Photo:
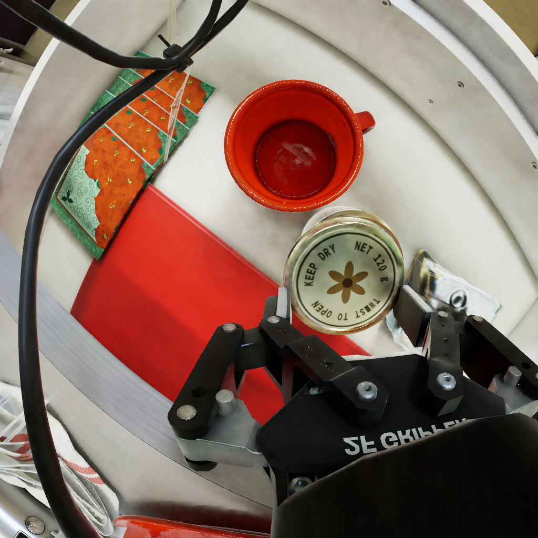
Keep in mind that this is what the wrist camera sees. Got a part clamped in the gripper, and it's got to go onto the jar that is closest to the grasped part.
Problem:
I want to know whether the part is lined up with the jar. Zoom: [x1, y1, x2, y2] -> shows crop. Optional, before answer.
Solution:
[230, 160, 470, 400]
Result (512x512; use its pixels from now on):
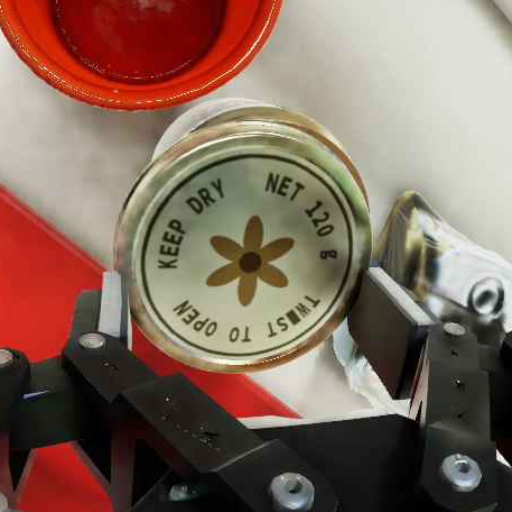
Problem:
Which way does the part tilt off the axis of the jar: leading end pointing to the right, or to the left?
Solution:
Left
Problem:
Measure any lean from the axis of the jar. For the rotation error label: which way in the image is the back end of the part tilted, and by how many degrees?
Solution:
Right, 2°
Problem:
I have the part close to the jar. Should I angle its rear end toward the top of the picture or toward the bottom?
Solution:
Top
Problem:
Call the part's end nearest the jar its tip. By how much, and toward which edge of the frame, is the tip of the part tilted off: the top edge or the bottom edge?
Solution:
5° toward the top edge
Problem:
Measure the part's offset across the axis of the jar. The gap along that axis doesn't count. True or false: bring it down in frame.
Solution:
False
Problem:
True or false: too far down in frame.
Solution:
True
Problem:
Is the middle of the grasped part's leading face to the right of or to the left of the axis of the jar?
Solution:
Left
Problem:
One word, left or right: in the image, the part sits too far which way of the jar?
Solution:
left
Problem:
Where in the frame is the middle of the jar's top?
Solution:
(270, 230)
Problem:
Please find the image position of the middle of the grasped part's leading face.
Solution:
(244, 250)
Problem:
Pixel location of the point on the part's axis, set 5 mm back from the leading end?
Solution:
(248, 257)
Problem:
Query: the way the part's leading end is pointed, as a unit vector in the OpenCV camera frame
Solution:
[0.06, -0.35, 0.94]
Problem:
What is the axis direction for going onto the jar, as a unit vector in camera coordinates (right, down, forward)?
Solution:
[0.10, -0.27, 0.96]
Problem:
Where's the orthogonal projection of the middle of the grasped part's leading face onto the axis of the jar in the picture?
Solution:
(281, 246)
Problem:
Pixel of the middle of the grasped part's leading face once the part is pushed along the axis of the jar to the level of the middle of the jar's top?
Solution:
(235, 234)
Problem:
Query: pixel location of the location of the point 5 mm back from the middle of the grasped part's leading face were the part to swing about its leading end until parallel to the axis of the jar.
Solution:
(247, 256)
